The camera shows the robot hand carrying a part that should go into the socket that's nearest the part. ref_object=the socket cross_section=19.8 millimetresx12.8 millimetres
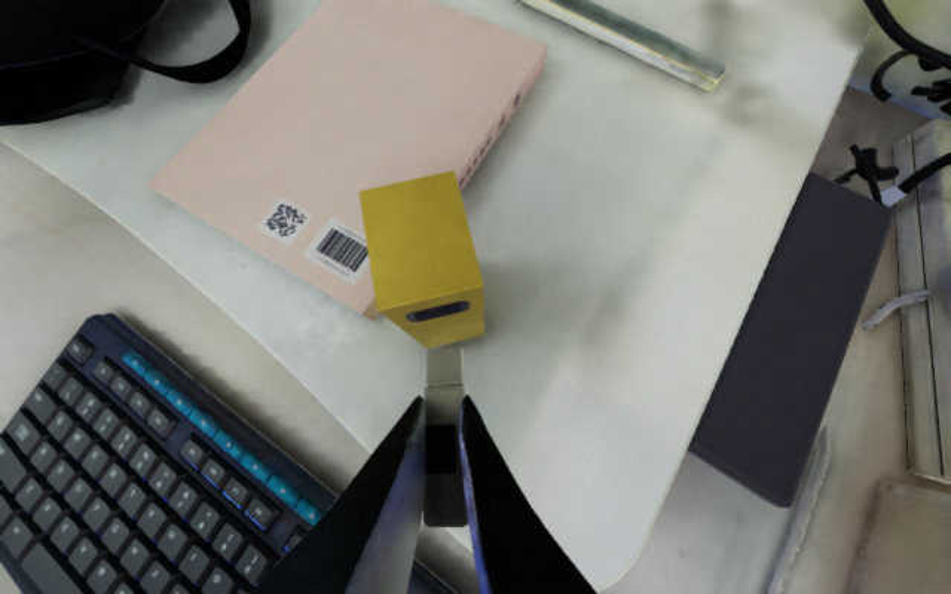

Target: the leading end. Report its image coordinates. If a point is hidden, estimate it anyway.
(445, 349)
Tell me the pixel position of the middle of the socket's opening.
(439, 312)
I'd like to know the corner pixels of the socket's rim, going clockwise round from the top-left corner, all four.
(406, 314), (466, 300), (468, 310), (414, 322)
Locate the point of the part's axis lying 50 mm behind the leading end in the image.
(447, 517)
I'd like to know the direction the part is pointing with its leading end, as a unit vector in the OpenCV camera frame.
[-0.04, -0.94, 0.33]
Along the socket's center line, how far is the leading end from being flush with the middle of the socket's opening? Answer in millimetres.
12.1 mm
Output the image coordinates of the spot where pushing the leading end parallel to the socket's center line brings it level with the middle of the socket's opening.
(438, 316)
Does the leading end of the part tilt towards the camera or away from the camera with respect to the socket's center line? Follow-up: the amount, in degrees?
away, 1.6 degrees
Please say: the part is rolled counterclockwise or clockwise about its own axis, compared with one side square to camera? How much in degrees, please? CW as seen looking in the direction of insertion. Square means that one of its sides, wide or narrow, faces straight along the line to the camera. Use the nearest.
counterclockwise, 14.1 degrees
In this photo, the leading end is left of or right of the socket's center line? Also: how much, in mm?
left, 0.5 mm
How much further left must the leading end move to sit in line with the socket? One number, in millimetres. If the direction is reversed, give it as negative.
-0.5
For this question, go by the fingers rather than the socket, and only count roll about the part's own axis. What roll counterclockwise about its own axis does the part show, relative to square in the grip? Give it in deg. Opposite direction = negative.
+8.4
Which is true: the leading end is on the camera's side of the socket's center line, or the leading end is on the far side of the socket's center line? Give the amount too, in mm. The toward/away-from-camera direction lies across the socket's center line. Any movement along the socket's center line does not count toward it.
far side, 5.1 mm
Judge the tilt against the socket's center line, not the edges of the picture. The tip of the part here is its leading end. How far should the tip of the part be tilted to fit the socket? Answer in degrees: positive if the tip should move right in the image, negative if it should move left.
-10.9°
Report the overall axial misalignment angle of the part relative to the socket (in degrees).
11.0 degrees
